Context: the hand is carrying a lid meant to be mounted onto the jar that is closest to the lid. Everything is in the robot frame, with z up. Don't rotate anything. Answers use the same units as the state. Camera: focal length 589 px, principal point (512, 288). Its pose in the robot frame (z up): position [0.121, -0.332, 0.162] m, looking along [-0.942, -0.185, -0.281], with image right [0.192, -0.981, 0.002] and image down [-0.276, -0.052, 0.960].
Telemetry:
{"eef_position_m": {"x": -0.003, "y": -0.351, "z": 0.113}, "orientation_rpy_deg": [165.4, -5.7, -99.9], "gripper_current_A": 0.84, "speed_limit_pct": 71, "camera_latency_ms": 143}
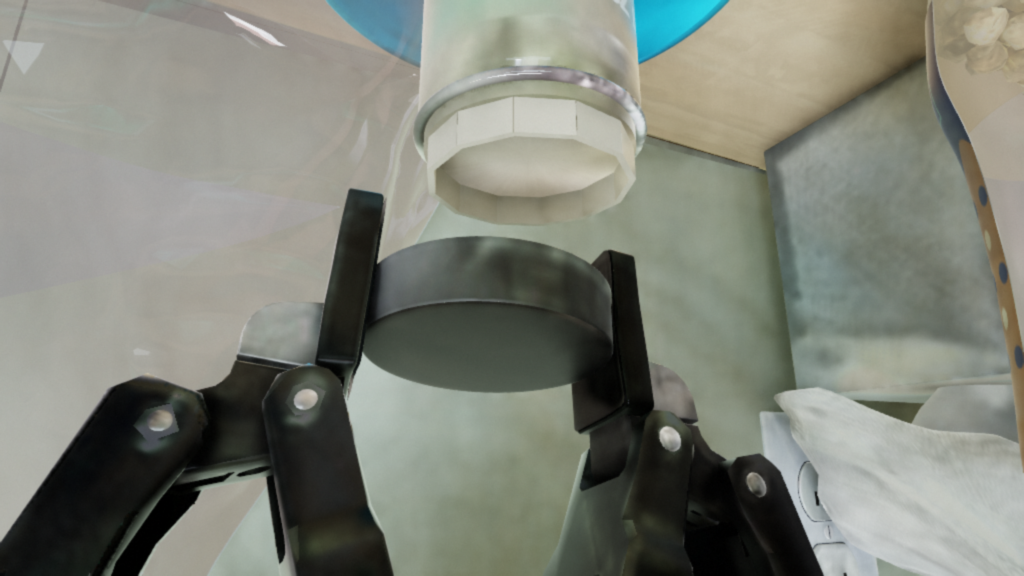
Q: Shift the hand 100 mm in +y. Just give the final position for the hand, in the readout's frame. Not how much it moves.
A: {"x": -0.003, "y": -0.251, "z": 0.113}
